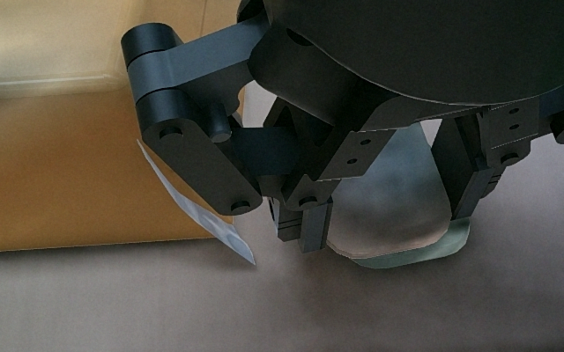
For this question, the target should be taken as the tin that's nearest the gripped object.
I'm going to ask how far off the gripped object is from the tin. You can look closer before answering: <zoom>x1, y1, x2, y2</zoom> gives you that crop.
<zoom>230, 0, 540, 310</zoom>
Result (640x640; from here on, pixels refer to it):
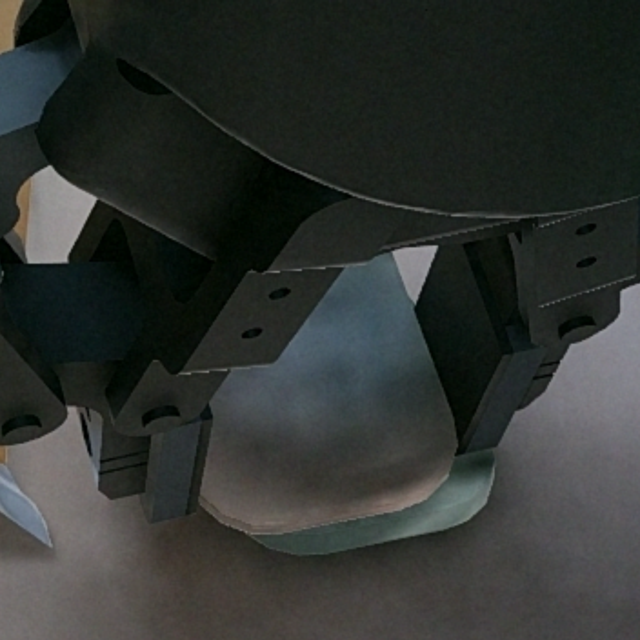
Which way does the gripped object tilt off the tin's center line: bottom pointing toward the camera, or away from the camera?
Away
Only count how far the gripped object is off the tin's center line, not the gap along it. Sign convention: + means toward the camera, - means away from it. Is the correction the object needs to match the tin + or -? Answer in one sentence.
The correction is -.
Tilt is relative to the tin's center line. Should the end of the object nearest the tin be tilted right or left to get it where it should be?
right
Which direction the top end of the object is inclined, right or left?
It is inclined to the right.
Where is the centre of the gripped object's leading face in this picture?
(289,363)
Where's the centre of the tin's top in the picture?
(329,393)
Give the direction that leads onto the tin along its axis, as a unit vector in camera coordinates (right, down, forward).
[0.05, 0.73, 0.68]
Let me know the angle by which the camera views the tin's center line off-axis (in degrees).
46 deg
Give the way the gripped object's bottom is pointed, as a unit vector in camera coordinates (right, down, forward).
[-0.02, 0.48, 0.87]
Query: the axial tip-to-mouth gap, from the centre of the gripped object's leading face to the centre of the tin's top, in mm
10.5 mm
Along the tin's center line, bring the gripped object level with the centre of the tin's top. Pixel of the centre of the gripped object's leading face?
(288,415)
